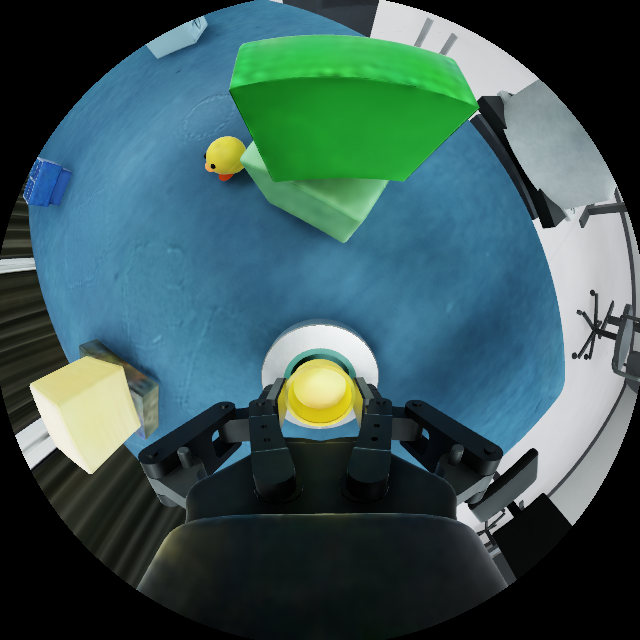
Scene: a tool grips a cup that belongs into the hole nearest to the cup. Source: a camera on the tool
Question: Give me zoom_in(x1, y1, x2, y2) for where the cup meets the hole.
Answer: zoom_in(270, 320, 390, 440)
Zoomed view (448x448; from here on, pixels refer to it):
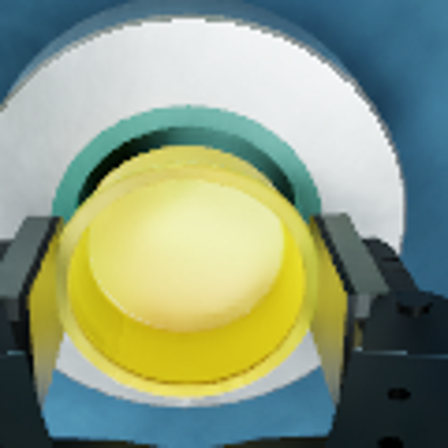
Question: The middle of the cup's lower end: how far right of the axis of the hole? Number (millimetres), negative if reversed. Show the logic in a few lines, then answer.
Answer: Leading end at (186, 244), hole at (187, 234)
Gap along the axis ≈ 4.1 mm
Pushed straight in, it lands at (185, 235)
Its miss has a component of 1.3 px left
Scale that way ≈ 5.06 px/mm
Offset = 1.3 / 5.06 = 0.3 mm
Final answer: -0.3
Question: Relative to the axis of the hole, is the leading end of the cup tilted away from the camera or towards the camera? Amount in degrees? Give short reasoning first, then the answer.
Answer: Leading end at (186, 244)
10 mm back along its center line: (186, 267)
If it were straight, that would be at (186, 269)
The difference has a component of 1.9 px towards the camera
At about 4.71 px/mm, that's 1.9 / 4.71 = 0.4 mm
Its back end leans asin(0.4 / 10) = 2° that way, so its leading end points away from the camera
Final answer: 2° away
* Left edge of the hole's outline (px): (71, 236)
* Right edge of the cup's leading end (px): (293, 240)
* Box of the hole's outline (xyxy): [71, 126, 302, 331]
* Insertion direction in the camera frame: [-0.01, -0.19, 0.98]
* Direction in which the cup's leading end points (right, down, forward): [-0.01, -0.15, 0.99]
